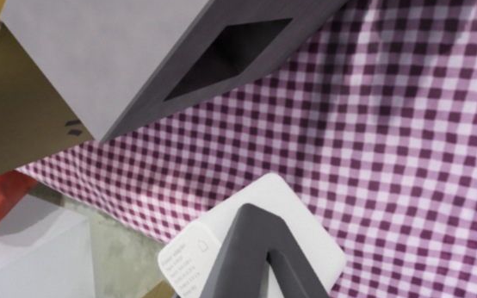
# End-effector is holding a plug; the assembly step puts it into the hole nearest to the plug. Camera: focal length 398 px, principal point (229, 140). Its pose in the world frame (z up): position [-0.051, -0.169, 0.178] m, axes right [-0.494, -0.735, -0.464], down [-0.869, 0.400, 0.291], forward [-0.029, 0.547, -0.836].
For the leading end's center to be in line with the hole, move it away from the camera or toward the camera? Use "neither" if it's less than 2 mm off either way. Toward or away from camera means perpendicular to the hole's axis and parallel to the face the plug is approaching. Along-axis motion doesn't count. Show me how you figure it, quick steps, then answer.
Leading end at (218, 208), hole at (234, 55)
Gap along the axis ≈ 31.2 mm
Pushed straight in, it lands at (158, 134)
Its miss has a component of 11.8 px away from the camera
Scale that way ≈ 0.73 px/mm
Offset = 11.8 / 0.73 = 16.2 mm
=> toward

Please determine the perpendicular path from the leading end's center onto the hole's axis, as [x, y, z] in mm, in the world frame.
[7.5, -36.0, -4.4]

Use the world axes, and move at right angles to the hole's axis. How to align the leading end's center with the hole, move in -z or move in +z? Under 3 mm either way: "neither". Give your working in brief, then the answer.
Move right ≈ 33.2 mm, along [0.17, -0.82, -0.54]
Move away from the camera ≈ -16.3 mm, along [-0.11, 0.53, -0.84]
z: 33.2 × -0.54 + -16.3 × -0.84 = -4.2 mm
=> -z

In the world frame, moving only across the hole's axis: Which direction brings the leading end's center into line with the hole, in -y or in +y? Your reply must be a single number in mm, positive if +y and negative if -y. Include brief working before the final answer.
Move right ≈ 33.2 mm, along [0.17, -0.82, -0.54]
Move away from the camera ≈ -16.3 mm, along [-0.11, 0.53, -0.84]
y: 33.2 × -0.82 + -16.3 × 0.53 = -35.9 mm
=> -35.9

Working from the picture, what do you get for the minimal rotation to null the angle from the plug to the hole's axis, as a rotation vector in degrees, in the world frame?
[1, -6, -4]

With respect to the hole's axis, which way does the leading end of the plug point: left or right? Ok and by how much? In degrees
0°

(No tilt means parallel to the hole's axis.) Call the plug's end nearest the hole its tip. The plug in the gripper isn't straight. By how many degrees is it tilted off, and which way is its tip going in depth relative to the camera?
7°, tip away from the camera

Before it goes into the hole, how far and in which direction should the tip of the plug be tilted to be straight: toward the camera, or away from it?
7° toward the camera
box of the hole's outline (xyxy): [161, 17, 294, 102]
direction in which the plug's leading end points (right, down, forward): [-0.62, -0.76, 0.20]
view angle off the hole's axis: 76°
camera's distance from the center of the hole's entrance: 11.6 cm
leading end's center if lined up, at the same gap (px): (305, 139)
